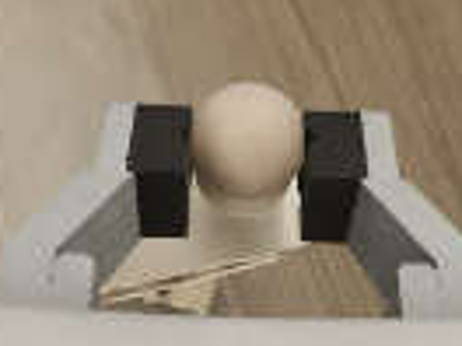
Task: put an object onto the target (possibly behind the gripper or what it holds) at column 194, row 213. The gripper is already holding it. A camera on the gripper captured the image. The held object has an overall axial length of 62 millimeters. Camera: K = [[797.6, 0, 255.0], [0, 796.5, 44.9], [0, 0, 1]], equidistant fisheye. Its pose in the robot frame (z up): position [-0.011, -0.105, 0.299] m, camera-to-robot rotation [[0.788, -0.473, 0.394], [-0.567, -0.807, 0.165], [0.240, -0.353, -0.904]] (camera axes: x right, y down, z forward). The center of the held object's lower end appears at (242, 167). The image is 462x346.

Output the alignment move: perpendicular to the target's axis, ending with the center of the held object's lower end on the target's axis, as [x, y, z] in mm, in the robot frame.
[-11.2, -2.0, 0.0]

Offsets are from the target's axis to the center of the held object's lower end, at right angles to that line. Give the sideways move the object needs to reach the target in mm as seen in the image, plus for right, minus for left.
-8 mm

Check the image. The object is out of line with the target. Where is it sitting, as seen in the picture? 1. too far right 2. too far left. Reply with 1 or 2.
1

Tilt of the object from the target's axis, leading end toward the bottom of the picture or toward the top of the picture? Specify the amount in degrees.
9° up

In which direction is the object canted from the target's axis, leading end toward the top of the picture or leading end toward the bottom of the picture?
up

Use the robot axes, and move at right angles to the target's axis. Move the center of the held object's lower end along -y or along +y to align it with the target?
-y

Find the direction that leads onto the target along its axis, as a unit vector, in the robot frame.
[0.00, 0.00, -1.00]

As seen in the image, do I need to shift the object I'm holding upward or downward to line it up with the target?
downward

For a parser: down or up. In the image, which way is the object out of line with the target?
up

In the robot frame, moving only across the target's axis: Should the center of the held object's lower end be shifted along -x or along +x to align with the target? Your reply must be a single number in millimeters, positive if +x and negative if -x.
-11

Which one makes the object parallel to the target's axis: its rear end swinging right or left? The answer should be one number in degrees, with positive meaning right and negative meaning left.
+9

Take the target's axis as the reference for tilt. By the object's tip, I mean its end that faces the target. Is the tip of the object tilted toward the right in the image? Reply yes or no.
yes
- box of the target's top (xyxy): [67, 138, 317, 292]
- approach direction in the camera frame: [-0.24, 0.35, 0.90]
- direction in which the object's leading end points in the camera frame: [-0.09, 0.22, 0.97]
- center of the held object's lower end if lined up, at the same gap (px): (209, 199)
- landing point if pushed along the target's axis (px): (225, 184)
